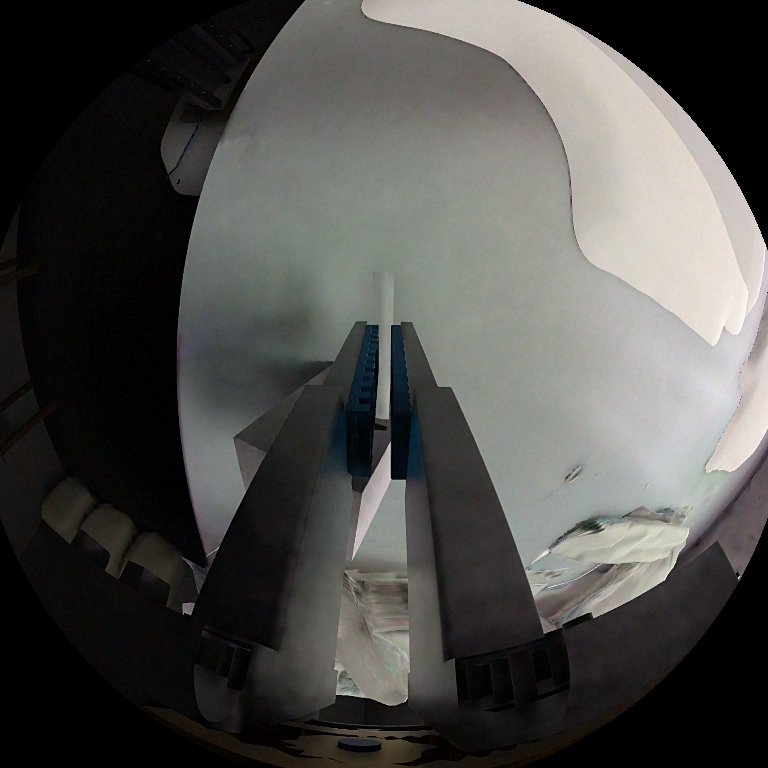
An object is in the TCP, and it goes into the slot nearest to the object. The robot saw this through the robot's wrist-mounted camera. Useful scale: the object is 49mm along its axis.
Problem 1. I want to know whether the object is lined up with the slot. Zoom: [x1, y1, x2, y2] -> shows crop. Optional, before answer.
[320, 330, 450, 460]
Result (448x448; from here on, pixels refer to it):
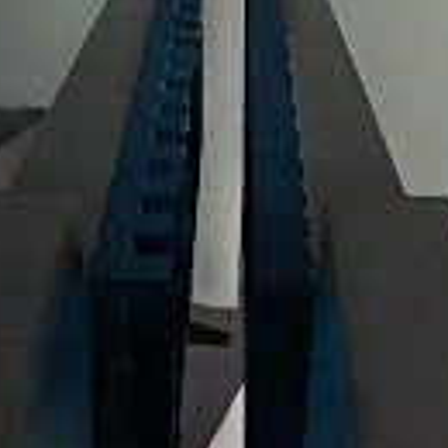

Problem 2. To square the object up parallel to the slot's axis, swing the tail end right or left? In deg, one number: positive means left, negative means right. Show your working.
Leading end at (213, 304)
20 mm back along its center line: (214, 107)
If it were straight, that would be at (245, 122)
The difference has a component of 33.8 px left
At about 10.87 px/mm, that's 33.8 / 10.87 = 3.1 mm
Its tail end leans asin(3.1 / 20) = 9° that way, so its leading end points right
=> -9

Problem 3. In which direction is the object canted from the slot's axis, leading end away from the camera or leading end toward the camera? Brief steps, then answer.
If it were straight, the object would be seen about 56° from end-on
It's seen about 67° from end-on
Its tail end leans 67 - 56 = 11° away from the camera, so its leading end points toward the camera
=> toward
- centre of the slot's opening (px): (188, 331)
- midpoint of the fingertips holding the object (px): (219, 59)
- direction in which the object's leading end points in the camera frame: [-0.01, 0.96, 0.28]
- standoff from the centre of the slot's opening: 2.6 mm
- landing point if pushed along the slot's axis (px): (209, 325)
